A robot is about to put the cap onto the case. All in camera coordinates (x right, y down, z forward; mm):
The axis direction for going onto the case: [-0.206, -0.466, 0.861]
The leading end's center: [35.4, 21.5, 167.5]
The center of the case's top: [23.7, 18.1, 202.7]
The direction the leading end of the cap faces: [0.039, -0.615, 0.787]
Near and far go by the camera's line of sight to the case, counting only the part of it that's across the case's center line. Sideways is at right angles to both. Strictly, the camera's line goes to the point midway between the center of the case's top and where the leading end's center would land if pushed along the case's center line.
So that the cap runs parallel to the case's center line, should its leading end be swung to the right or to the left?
left
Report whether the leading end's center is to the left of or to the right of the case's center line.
right
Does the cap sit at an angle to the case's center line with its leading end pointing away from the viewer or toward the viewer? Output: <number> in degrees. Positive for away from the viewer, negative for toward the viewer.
-1.5
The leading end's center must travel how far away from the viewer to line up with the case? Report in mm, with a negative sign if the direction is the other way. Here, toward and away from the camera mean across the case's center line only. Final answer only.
9.6
